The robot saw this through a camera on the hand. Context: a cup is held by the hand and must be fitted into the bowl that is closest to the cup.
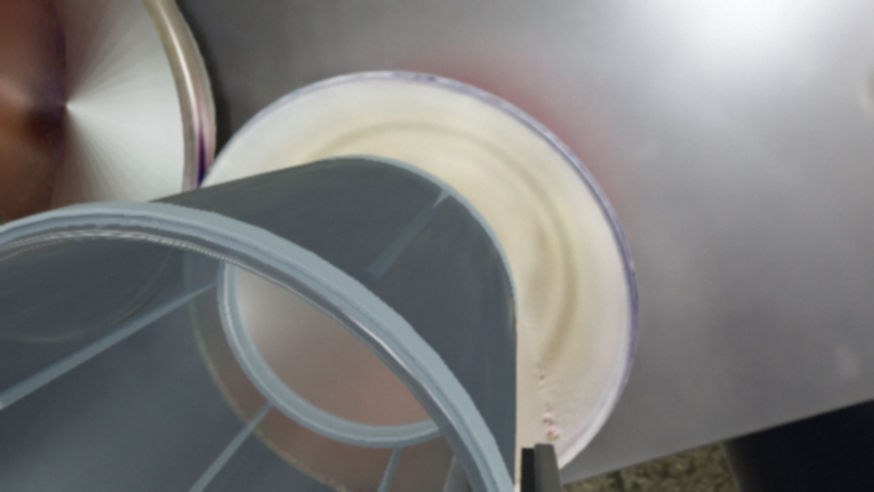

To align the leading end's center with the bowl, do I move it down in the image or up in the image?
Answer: down

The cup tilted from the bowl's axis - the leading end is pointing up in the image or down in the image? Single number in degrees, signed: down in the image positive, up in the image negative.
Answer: 0.5

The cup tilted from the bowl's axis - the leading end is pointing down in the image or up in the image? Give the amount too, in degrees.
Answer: down, 0.5°
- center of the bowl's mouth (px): [393, 314]
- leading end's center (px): [367, 303]
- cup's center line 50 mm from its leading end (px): [325, 355]
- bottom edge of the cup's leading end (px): [371, 432]
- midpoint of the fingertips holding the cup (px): [504, 487]
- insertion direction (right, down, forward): [0.20, -0.30, 0.93]
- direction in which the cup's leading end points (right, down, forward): [0.20, -0.29, 0.94]
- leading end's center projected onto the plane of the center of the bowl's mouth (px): [370, 300]
